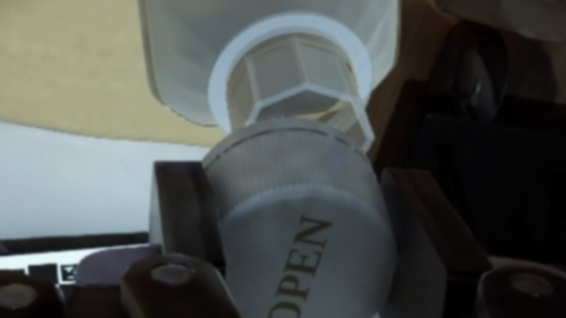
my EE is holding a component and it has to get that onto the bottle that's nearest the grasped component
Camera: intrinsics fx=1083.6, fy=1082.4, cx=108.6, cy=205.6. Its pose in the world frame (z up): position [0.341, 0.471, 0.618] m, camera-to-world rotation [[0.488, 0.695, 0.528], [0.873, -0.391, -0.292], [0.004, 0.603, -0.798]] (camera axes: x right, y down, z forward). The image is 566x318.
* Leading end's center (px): (281, 202)
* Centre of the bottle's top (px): (304, 142)
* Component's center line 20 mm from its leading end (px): (298, 269)
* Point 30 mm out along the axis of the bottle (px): (332, 244)
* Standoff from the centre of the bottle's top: 25.1 mm
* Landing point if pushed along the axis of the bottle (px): (263, 119)
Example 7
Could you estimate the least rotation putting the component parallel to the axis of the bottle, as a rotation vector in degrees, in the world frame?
[3, 6, 0]
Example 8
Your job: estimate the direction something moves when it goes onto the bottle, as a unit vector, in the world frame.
[0.00, 0.00, -1.00]
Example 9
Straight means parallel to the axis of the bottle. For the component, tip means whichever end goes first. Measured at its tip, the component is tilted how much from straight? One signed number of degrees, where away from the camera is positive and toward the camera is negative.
+7°
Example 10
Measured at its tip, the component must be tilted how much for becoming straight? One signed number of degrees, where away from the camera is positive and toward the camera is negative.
-7°
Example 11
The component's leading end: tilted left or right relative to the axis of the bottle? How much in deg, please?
Left, 1 degree
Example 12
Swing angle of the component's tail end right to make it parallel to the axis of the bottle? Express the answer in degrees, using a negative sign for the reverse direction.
-1
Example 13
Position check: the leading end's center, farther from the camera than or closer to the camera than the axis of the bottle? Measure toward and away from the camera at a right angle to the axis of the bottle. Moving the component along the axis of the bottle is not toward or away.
Closer
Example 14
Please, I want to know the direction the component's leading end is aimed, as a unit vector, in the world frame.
[0.11, -0.05, -0.99]
